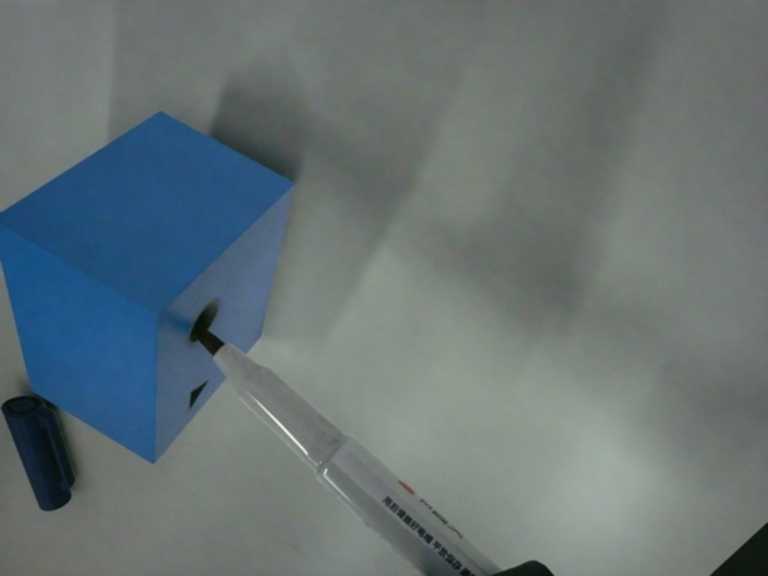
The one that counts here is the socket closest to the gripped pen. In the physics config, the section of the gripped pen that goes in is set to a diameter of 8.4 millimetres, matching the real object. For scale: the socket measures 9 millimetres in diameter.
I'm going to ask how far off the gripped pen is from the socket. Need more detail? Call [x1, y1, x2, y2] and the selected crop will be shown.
[100, 220, 310, 430]
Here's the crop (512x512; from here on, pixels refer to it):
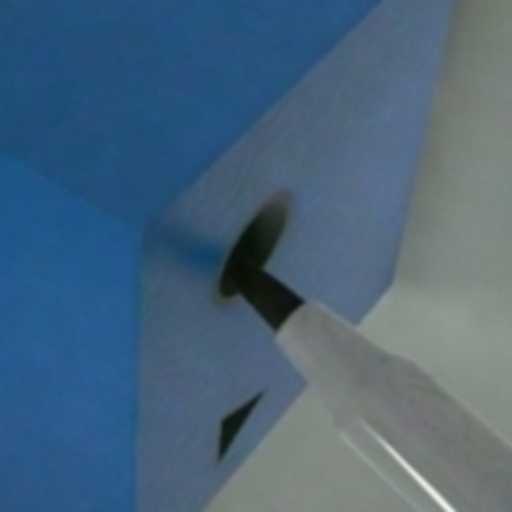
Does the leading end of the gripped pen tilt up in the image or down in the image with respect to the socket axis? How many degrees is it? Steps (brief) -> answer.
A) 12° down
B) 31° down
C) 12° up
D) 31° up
Leading end at (232, 263)
20 mm back along its center line: (417, 433)
If it were straight, that would be at (449, 388)
The difference has a component of 54.8 px down in the image
At about 13.22 px/mm, that's 54.8 / 13.22 = 4.1 mm
Its tail end leans asin(4.1 / 20) = 12° that way, so its leading end points up in the image
Final answer: C
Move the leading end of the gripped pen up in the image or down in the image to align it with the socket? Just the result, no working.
Up
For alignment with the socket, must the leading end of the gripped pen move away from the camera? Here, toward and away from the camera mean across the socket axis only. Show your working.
Leading end at (232, 263), socket at (254, 249)
Gap along the axis ≈ 0.2 mm
Pushed straight in, it lands at (231, 262)
Its miss has a component of 12.1 px toward the camera
Scale that way ≈ 4.02 px/mm
Offset = 12.1 / 4.02 = 3.0 mm
Final answer: Yes
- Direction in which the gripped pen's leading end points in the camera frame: [-0.75, -0.64, 0.14]
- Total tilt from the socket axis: 12°
